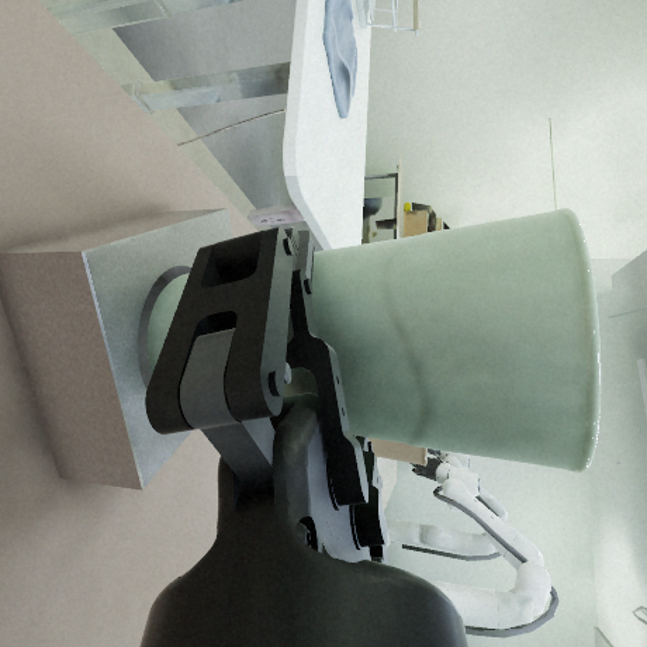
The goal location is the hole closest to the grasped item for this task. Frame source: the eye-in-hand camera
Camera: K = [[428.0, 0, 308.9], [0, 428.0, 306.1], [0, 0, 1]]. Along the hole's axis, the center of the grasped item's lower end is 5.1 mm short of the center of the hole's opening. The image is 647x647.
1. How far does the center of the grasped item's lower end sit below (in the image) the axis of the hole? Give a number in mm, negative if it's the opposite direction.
0.8
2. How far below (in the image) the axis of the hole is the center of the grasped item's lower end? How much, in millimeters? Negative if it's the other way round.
0.8
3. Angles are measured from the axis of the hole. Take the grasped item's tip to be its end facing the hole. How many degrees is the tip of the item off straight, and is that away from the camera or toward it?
8°, away from the camera
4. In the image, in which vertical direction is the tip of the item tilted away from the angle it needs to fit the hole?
Down
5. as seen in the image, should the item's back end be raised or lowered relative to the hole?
it should be lowered.
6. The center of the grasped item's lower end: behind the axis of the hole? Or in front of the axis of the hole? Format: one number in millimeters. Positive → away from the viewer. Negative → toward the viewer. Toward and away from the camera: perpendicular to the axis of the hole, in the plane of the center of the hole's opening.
0.1
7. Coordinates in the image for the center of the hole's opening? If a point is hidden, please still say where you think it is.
x=184, y=337
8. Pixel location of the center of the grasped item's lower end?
x=193, y=339
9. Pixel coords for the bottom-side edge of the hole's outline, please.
x=180, y=411
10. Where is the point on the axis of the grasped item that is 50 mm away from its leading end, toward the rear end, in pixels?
x=285, y=339
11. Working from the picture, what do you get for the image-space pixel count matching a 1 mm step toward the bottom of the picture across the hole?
2.0
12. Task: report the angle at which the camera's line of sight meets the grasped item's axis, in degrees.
52°
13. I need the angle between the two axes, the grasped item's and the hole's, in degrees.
8°
